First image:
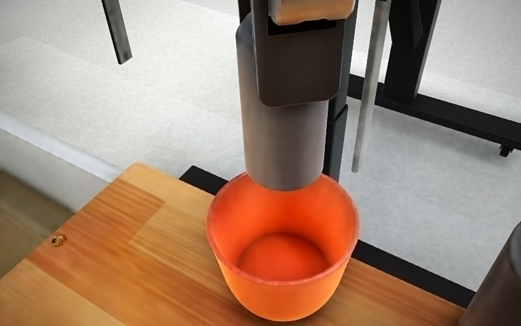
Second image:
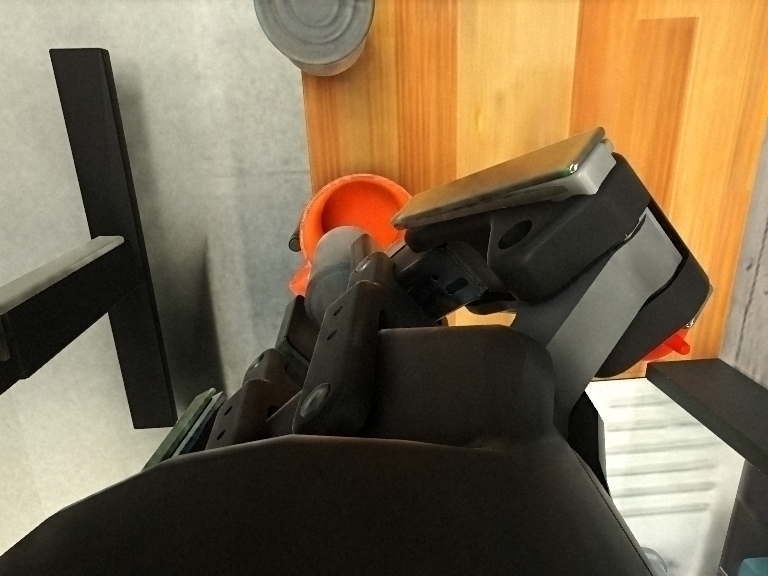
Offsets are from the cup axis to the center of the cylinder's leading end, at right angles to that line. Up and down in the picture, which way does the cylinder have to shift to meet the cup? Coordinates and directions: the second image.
Up

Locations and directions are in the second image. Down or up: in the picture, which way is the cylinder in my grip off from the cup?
down

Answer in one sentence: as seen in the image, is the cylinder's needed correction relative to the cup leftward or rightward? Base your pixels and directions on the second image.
Its needed correction is rightward.

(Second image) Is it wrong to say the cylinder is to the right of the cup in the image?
Yes

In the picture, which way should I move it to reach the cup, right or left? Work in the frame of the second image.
right
